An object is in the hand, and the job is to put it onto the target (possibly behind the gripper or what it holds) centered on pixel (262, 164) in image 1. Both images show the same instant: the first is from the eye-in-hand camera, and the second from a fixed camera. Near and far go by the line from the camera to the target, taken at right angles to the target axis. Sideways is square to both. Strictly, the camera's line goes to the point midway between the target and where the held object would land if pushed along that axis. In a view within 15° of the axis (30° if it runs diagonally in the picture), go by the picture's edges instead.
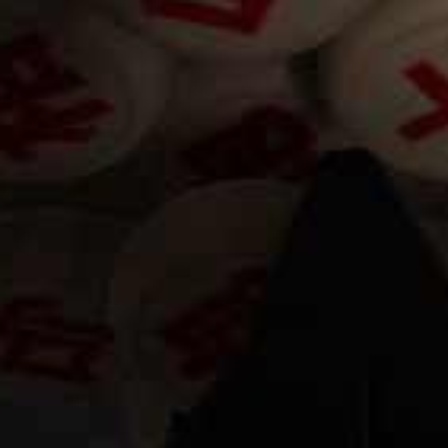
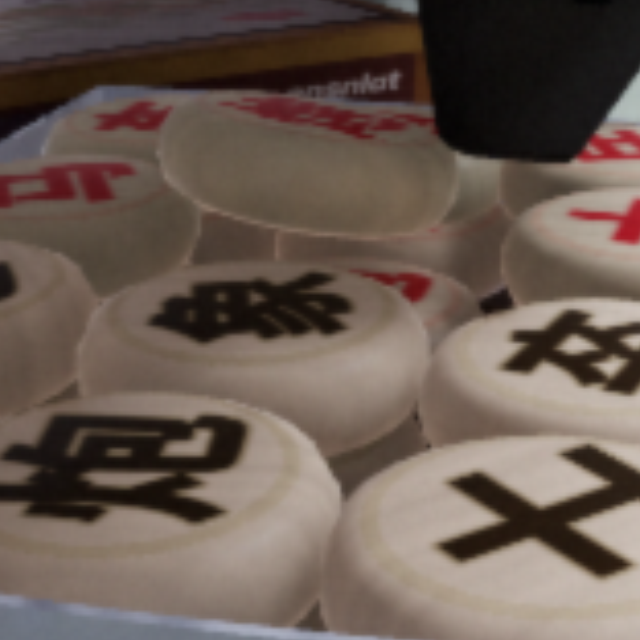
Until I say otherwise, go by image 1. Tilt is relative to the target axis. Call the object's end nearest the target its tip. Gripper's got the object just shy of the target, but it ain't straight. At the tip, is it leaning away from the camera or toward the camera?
Away
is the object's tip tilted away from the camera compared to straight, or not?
yes
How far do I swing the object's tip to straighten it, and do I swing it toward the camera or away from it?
10.7°, toward the camera
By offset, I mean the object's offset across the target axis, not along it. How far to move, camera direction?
4 mm toward the camera.
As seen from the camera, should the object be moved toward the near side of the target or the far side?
near
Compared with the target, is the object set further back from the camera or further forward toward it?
Further back
